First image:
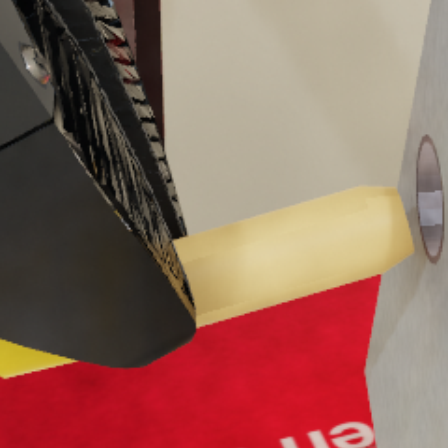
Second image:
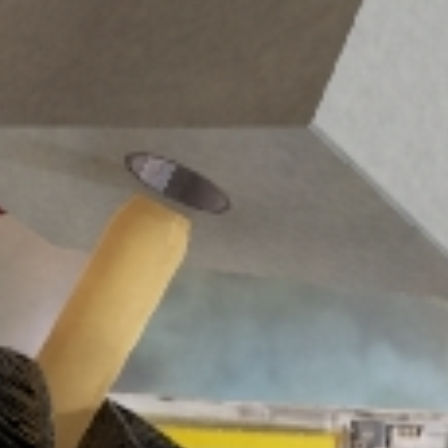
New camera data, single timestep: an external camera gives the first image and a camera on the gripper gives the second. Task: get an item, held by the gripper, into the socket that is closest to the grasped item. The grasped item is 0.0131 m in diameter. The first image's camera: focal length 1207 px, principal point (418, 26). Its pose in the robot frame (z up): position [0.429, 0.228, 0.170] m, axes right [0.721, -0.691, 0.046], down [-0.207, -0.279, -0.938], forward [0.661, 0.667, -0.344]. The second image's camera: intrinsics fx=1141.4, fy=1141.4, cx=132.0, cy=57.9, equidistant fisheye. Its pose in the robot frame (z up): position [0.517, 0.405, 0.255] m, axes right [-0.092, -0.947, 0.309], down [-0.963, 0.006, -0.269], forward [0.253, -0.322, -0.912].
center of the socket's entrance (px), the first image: (429, 198)
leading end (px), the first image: (404, 219)
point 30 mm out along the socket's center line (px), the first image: (224, 211)
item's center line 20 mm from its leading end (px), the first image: (272, 257)
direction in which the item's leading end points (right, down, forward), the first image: [0.96, -0.26, 0.13]
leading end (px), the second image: (163, 207)
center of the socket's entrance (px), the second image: (177, 183)
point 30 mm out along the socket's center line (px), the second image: (97, 350)
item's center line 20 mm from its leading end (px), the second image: (104, 315)
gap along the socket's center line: 3.8 mm
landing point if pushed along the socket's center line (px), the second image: (173, 187)
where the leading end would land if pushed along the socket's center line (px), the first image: (429, 217)

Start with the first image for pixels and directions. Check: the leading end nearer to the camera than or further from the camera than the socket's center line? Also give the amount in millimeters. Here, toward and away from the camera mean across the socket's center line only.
1.1 mm further

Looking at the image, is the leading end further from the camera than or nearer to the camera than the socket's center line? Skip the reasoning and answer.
further

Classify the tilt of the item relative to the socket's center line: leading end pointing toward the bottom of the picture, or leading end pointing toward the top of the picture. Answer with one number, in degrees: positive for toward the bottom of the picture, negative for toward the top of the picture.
-12

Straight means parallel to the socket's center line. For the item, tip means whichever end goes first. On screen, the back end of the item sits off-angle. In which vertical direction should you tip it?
Up

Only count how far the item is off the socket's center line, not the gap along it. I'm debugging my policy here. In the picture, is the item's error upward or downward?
Downward

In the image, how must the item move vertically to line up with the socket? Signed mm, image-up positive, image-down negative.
+2.8 mm

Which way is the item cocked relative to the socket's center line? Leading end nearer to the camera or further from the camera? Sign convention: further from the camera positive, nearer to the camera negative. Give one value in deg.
-7

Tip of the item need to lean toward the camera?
No

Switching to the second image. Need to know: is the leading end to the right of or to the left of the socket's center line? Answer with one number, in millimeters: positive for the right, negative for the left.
-0.3

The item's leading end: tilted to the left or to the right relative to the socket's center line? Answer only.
right
